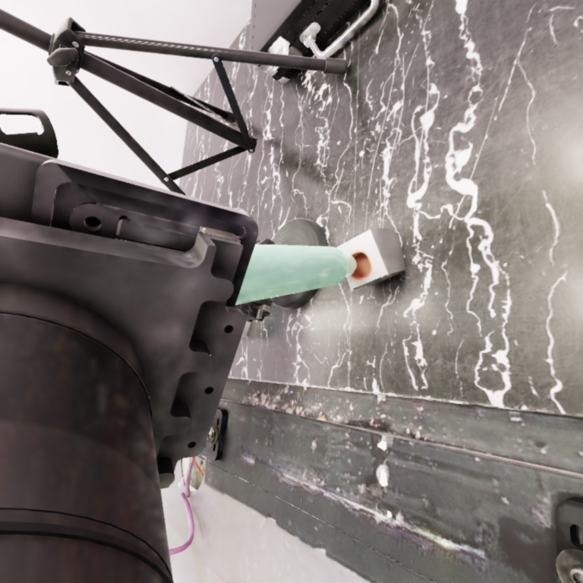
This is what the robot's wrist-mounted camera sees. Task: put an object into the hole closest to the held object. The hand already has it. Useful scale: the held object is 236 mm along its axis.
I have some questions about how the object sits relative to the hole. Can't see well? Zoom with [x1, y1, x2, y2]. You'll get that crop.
[270, 200, 400, 330]
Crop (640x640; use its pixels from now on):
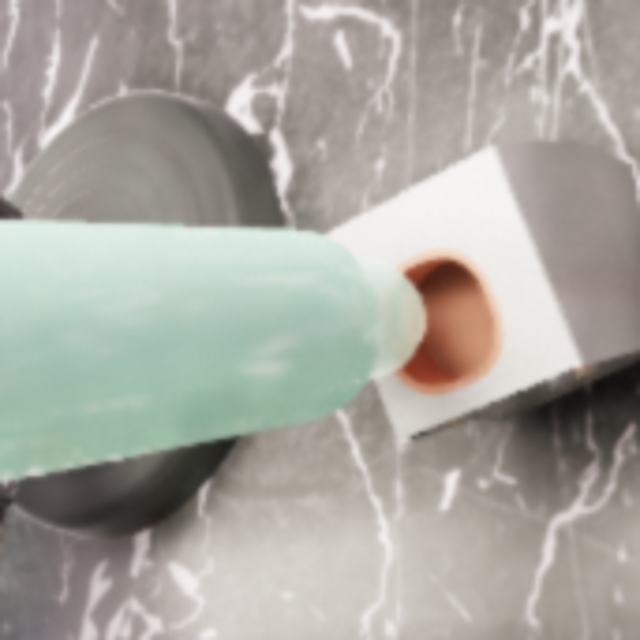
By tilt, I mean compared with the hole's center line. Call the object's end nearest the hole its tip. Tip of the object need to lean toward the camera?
Yes
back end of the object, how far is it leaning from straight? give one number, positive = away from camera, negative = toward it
-7°
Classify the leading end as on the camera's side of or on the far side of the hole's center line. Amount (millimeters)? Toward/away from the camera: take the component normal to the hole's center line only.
8.6 mm to the far side
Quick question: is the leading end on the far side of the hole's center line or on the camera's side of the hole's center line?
Far side
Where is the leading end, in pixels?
[386, 319]
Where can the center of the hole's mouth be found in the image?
[437, 322]
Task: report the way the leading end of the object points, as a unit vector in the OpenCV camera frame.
[0.55, -0.10, 0.83]
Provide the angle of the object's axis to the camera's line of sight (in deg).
24
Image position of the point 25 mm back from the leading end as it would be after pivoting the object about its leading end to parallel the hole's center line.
[310, 333]
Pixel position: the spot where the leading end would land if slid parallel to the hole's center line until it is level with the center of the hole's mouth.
[394, 317]
